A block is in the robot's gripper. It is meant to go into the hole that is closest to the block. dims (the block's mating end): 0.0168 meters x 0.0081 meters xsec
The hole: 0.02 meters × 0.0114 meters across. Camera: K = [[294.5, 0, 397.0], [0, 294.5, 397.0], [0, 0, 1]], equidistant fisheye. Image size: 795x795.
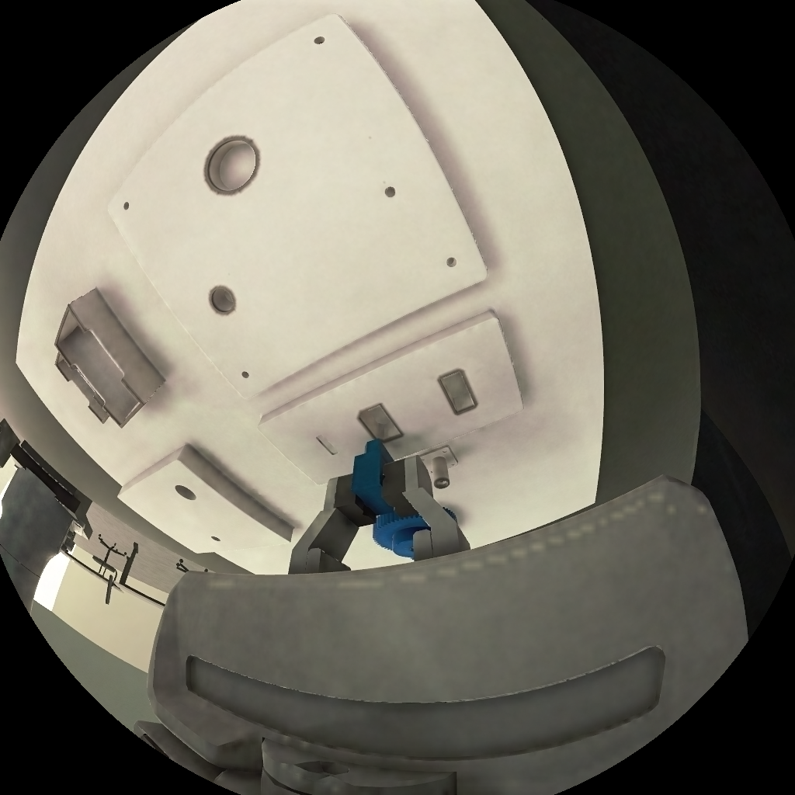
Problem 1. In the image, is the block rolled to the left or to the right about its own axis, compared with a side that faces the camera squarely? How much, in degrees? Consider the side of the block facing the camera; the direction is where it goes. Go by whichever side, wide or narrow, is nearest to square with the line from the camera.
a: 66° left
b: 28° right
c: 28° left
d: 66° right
c

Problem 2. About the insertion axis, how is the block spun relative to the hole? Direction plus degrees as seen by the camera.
CW 4°

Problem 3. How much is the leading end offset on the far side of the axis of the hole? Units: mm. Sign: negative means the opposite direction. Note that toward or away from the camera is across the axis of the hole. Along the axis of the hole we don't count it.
11

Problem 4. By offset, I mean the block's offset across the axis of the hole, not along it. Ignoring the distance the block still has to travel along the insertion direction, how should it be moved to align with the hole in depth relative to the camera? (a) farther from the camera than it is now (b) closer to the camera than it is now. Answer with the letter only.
b

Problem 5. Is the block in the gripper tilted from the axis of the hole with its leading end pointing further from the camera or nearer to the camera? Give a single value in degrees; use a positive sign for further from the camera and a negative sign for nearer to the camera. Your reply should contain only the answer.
0

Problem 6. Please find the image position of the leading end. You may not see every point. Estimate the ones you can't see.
[379, 452]

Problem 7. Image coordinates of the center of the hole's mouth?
[379, 425]

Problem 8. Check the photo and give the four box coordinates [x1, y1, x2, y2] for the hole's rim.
[359, 406, 400, 440]

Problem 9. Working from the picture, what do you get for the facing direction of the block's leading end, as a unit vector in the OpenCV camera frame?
[-0.01, -0.61, 0.80]

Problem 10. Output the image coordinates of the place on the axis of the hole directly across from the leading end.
[379, 435]
